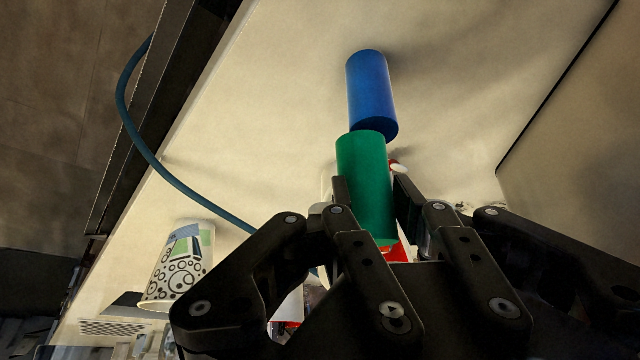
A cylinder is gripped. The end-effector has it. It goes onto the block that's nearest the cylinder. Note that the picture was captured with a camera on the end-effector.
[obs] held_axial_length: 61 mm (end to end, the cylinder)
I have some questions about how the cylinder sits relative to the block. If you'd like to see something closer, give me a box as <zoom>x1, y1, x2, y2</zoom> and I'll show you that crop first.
<zoom>260, 80, 450, 270</zoom>
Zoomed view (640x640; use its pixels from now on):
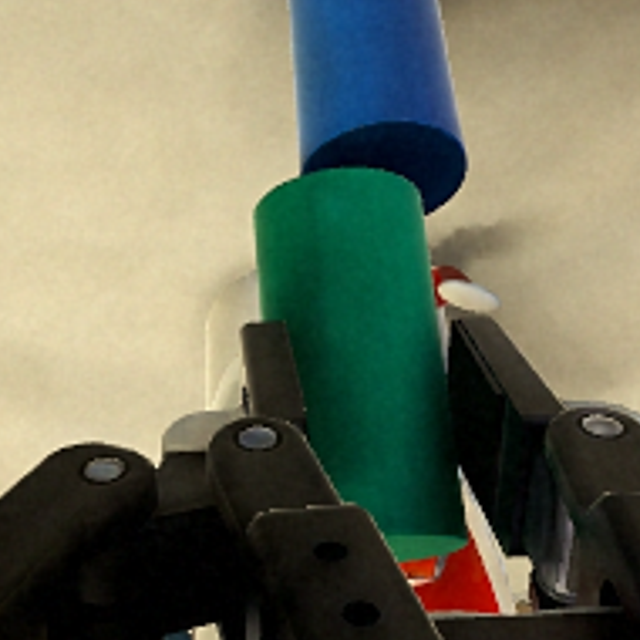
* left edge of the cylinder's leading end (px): [253, 218]
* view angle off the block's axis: 50°
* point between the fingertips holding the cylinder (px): [357, 377]

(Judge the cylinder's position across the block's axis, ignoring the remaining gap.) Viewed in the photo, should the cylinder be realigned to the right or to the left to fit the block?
Right

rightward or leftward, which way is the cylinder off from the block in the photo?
leftward
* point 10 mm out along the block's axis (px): [388, 223]
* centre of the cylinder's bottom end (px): [336, 207]
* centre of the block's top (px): [383, 179]

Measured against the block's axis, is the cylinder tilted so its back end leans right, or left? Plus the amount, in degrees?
0°
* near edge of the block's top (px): [379, 121]

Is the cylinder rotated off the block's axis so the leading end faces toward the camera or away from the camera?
toward
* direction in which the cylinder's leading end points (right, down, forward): [-0.05, -0.93, 0.35]
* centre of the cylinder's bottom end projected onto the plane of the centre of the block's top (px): [333, 183]
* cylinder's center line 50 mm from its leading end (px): [365, 485]
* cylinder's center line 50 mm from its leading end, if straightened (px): [359, 466]
